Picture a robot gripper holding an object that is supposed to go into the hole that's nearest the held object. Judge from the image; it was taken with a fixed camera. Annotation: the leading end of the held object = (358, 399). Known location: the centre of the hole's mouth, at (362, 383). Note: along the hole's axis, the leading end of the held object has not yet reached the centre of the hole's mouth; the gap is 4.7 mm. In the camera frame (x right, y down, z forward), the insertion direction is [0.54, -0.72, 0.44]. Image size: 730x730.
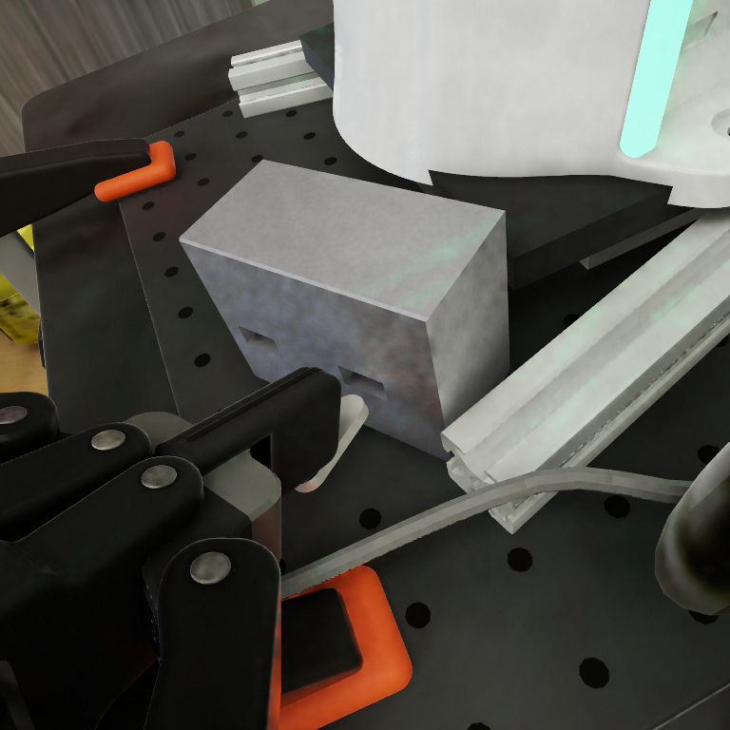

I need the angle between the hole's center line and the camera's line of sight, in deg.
65
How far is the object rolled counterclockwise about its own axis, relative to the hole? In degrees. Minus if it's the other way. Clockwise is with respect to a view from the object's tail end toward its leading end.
15
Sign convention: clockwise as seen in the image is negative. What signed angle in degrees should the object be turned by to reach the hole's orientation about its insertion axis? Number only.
-15
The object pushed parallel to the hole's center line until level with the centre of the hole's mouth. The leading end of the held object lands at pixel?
(369, 384)
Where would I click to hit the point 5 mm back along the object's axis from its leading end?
(346, 415)
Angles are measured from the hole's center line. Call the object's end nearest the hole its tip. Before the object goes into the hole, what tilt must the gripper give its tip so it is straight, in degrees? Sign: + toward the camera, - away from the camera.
+3°
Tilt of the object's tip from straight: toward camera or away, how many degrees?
Away, 3°
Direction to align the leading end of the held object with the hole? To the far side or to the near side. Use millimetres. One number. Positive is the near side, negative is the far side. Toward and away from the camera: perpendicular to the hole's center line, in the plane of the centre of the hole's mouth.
-1.6
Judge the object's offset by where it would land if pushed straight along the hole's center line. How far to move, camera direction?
1.6 mm away from the camera.
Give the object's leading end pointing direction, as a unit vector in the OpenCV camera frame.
[0.52, -0.71, 0.49]
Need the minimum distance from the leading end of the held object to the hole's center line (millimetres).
2.1
